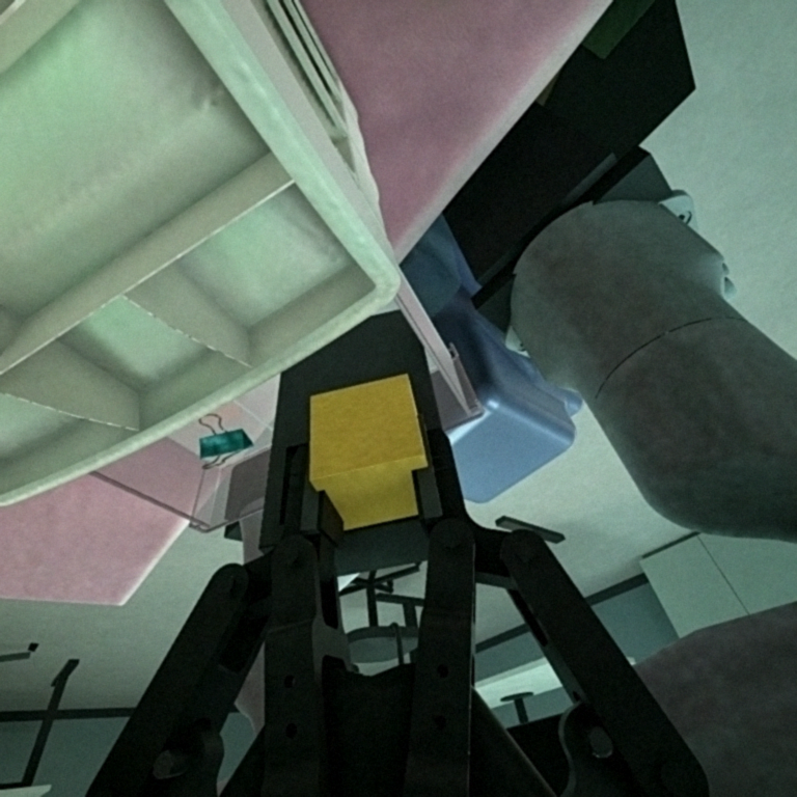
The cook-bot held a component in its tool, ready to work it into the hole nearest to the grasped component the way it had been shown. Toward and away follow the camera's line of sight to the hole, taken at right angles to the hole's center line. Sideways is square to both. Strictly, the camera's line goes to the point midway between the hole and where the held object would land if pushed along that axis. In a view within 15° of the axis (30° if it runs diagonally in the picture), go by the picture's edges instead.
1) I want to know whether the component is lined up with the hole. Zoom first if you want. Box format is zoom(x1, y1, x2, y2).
zoom(180, 250, 590, 660)
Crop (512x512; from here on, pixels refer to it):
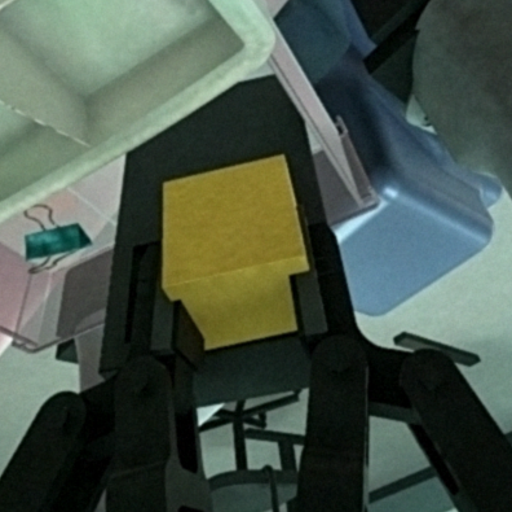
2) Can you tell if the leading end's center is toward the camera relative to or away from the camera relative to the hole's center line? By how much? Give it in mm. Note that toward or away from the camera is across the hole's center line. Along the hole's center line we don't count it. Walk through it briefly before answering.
Leading end at (256, 285), hole at (183, 280)
Gap along the axis ≈ 2.5 mm
Pushed straight in, it lands at (258, 289)
Its miss has a component of 43.4 px toward the camera
Scale that way ≈ 2.58 px/mm
Offset = 43.4 / 2.58 = 16.8 mm
Answer: 16.8 mm toward
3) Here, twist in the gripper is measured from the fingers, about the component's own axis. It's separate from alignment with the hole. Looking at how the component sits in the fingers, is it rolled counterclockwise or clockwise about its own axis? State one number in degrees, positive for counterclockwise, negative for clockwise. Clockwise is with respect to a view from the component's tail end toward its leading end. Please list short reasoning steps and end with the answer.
Across its leading end, its midline runs from (201, 297) to (312, 273)
Square in the fingers, that would run from (201, 292) to (312, 278)
So it's rolled about 6° counterclockwise
Answer: 6
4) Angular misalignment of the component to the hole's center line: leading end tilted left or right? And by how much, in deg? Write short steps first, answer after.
Leading end at (256, 285)
30 mm back along its center line: (232, 227)
If it were straight, that would be at (232, 227)
The difference has a component of 0.1 px right
At about 3.76 px/mm, that's 0.1 / 3.76 = 0.0 mm
Its tail end leans asin(0.0 / 30) = 0° that way
Answer: 0°
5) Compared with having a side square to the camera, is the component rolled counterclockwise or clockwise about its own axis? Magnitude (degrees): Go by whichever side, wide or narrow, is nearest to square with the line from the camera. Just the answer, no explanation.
13° clockwise
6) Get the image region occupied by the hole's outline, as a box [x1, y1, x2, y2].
[124, 225, 241, 343]
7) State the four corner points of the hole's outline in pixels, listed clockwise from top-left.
(133, 246), (235, 225), (241, 321), (124, 343)
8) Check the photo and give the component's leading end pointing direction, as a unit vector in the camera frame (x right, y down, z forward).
[0.19, 0.65, 0.73]
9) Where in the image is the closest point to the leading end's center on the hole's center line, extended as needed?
(180, 276)
